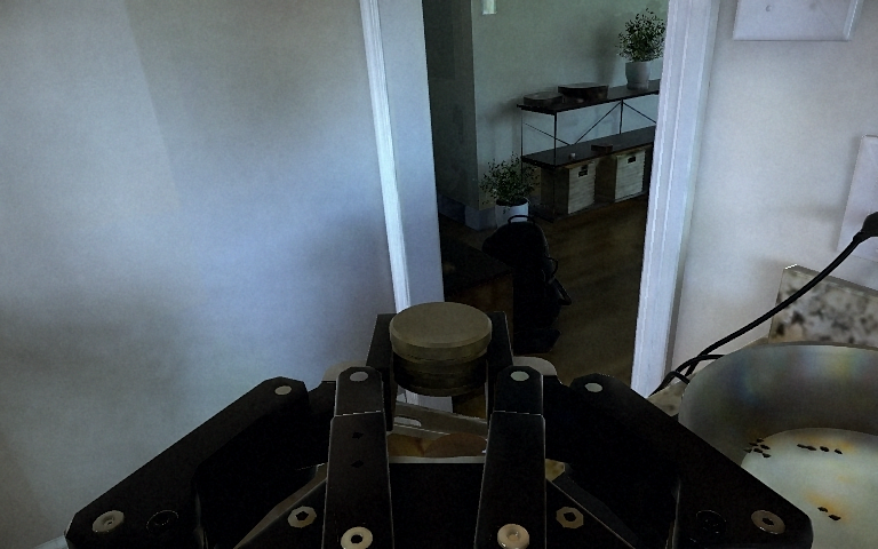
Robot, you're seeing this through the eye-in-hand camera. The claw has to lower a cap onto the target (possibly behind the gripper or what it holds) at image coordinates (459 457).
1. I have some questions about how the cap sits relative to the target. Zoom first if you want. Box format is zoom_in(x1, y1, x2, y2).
zoom_in(310, 279, 580, 549)
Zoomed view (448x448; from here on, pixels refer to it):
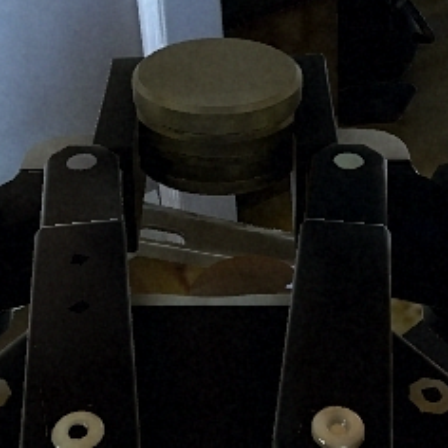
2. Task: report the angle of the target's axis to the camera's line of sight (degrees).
46 degrees
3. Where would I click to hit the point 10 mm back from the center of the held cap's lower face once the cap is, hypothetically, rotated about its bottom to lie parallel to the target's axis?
x=214, y=105
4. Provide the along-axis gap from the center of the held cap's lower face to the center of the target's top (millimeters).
36.1 mm
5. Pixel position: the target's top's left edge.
x=187, y=301
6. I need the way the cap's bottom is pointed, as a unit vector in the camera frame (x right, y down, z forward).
[0.01, 0.94, 0.35]
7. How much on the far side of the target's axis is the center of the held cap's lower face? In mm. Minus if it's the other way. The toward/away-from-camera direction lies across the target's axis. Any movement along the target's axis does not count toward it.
0.5
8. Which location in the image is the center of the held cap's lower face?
x=218, y=150
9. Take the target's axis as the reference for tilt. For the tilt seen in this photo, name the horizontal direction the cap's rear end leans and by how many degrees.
Right, 3°
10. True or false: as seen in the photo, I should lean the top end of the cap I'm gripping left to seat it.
True
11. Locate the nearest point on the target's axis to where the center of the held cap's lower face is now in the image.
x=238, y=150
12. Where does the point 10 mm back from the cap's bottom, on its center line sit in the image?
x=217, y=103
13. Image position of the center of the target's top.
x=248, y=296
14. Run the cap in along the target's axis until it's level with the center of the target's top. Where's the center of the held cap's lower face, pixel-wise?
x=230, y=296
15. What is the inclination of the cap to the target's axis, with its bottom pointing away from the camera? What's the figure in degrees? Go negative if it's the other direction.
-5
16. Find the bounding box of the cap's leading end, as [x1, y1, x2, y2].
[136, 112, 300, 196]
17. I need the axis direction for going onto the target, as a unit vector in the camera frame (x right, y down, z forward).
[0.07, 0.90, 0.43]
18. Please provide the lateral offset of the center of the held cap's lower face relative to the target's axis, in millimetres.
3.8 mm
